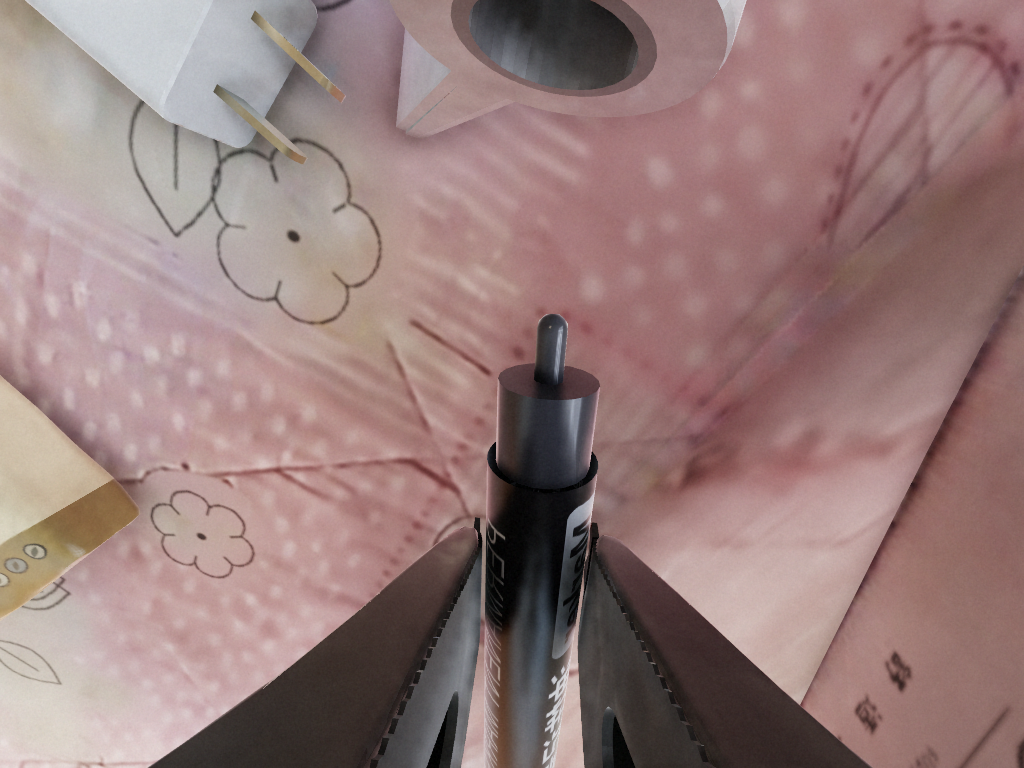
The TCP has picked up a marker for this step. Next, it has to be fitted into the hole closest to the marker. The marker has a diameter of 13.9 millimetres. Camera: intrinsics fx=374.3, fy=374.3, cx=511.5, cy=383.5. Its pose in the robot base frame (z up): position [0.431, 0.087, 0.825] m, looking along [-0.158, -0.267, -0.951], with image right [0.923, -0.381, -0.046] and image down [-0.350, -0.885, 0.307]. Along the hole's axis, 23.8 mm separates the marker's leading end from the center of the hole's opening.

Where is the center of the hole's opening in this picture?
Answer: (552, 48)

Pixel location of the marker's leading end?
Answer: (553, 313)

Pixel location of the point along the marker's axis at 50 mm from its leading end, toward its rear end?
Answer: (529, 630)

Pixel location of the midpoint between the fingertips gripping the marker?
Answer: (532, 566)

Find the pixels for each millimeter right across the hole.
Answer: 10.6

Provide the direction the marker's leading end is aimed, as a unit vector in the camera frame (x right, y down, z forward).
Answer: [0.04, -0.93, -0.37]

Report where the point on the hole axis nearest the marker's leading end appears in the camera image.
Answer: (503, 300)

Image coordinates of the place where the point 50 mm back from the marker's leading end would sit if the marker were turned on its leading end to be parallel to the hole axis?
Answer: (474, 644)

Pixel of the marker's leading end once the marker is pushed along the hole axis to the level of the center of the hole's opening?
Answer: (617, 46)

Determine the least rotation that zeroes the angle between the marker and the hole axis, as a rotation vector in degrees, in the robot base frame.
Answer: [-3, 2, -9]

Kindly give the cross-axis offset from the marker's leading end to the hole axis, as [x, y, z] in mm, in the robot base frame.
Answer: [-4.7, 3.2, -2.6]

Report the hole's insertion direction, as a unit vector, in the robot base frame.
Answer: [0.56, 0.83, 0.00]

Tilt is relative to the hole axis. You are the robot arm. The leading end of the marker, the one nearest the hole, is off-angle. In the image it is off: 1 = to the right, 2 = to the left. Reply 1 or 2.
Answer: 2

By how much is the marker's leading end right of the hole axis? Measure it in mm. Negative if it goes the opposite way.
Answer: 5.7

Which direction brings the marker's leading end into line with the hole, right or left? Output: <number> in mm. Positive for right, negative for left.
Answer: -5.7

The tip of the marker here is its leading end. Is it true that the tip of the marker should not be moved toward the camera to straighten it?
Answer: Yes

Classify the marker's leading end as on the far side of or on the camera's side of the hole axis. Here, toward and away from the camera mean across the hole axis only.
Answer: camera's side

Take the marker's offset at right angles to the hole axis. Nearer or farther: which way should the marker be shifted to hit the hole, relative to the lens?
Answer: Farther
